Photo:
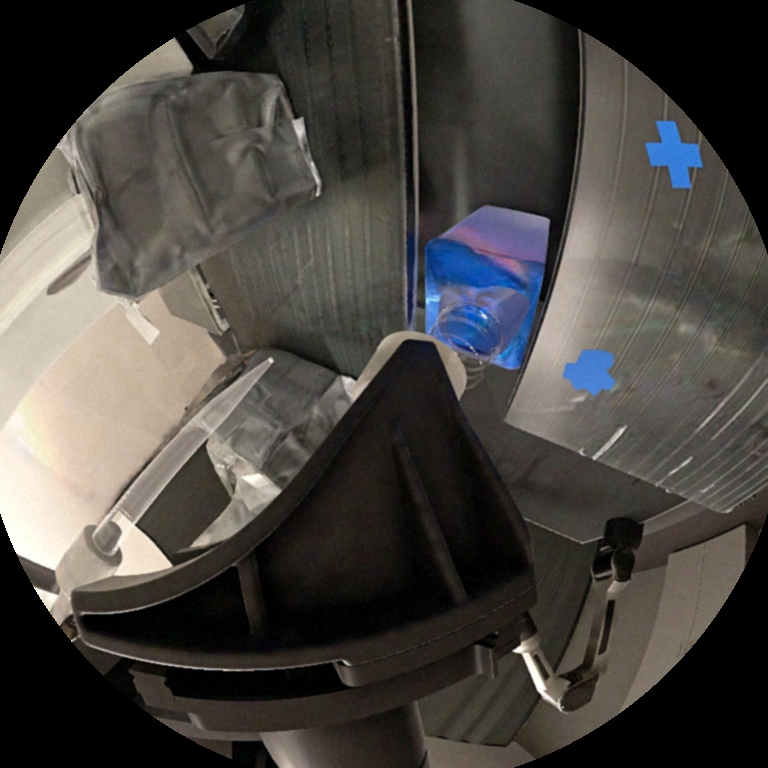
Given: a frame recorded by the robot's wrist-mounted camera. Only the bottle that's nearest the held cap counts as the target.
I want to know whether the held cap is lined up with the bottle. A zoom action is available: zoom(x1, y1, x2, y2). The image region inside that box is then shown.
zoom(350, 220, 550, 420)
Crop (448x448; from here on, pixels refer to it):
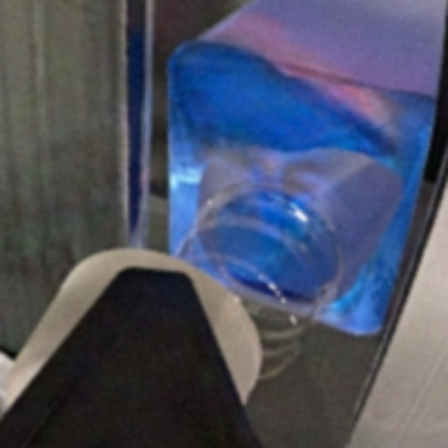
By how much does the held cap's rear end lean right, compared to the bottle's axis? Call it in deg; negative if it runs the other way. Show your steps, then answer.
Leading end at (158, 334)
10 mm back along its center line: (138, 371)
If it were straight, that would be at (135, 369)
The difference has a component of 4.5 px right
At about 5.53 px/mm, that's 4.5 / 5.53 = 0.8 mm
Its rear end leans asin(0.8 / 10) = 5° that way, so its leading end points left
=> +5
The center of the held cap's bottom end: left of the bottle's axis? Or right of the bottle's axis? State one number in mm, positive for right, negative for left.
-10.1
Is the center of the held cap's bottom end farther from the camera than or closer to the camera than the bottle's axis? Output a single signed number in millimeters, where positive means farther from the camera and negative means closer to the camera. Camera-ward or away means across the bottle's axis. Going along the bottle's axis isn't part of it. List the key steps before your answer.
Leading end at (158, 334), bottle at (224, 324)
Gap along the axis ≈ 15.2 mm
Pushed straight on, it lands at (190, 287)
Its miss has a component of 13.0 px closer to the camera
Scale that way ≈ 3.36 px/mm
Offset = 13.0 / 3.36 = 3.9 mm
=> -3.9
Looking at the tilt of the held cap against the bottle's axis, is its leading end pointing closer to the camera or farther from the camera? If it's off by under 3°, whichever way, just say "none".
none
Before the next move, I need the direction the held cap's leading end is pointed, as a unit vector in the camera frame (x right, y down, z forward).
[0.44, -0.71, 0.55]
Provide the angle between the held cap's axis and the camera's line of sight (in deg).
50°
